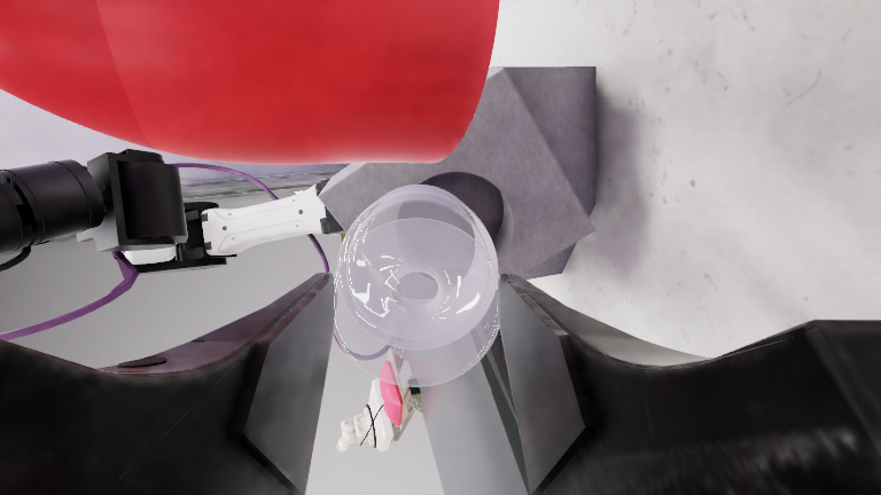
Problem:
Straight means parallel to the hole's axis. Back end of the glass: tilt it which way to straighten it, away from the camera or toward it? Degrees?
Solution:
Away from the camera, 12°

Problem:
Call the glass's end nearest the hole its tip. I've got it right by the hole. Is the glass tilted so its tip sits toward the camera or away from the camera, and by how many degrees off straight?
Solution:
Tip away from the camera, 12°

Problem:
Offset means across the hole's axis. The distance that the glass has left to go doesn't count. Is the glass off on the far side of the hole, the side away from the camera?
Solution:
No

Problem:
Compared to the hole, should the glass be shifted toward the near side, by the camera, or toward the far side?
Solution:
Toward the far side, 4.1 mm.

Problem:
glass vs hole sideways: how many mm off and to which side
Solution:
22.3 mm, left

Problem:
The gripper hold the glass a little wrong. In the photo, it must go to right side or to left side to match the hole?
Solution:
Right side
